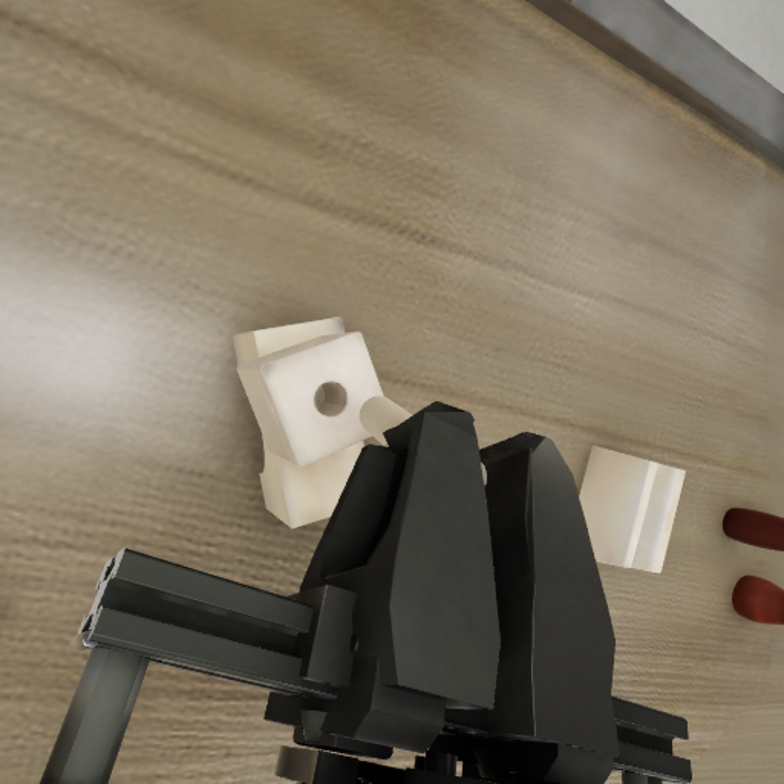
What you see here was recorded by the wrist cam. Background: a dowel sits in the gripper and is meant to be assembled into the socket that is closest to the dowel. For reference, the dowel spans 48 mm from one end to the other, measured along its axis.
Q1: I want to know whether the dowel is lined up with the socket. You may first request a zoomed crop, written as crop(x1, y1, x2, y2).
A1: crop(280, 320, 440, 480)
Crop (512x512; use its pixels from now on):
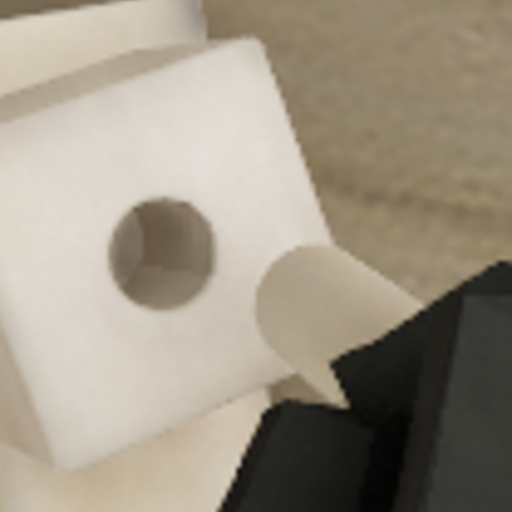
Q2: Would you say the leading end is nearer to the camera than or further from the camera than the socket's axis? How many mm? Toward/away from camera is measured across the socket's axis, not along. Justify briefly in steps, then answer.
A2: Leading end at (310, 301), socket at (165, 254)
Gap along the axis ≈ 19.8 mm
Pushed straight in, it lands at (211, 284)
Its miss has a component of 50.1 px further from the camera
Scale that way ≈ 11.03 px/mm
Offset = 50.1 / 11.03 = 4.5 mm
Final answer: further, 4.5 mm
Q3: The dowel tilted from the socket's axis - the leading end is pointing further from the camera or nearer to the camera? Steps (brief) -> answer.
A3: Leading end at (310, 301)
10 mm back along its center line: (354, 336)
If it were straight, that would be at (369, 311)
The difference has a component of 9.4 px nearer to the camera
At about 12.47 px/mm, that's 9.4 / 12.47 = 0.8 mm
Its tail end leans asin(0.8 / 10) = 5° that way, so its leading end points further from the camera
Final answer: further
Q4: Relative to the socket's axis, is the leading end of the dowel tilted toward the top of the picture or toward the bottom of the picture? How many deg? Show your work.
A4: Leading end at (310, 301)
10 mm back along its center line: (354, 336)
If it were straight, that would be at (369, 311)
The difference has a component of 26.7 px toward the bottom of the picture
At about 14.02 px/mm, that's 26.7 / 14.02 = 1.9 mm
Its tail end leans asin(1.9 / 10) = 11° that way, so its leading end points toward the top of the picture
Final answer: up, 11 degrees
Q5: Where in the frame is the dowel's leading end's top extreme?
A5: (324, 242)
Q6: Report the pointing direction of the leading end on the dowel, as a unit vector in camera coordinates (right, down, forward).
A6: [-0.34, -0.22, 0.91]
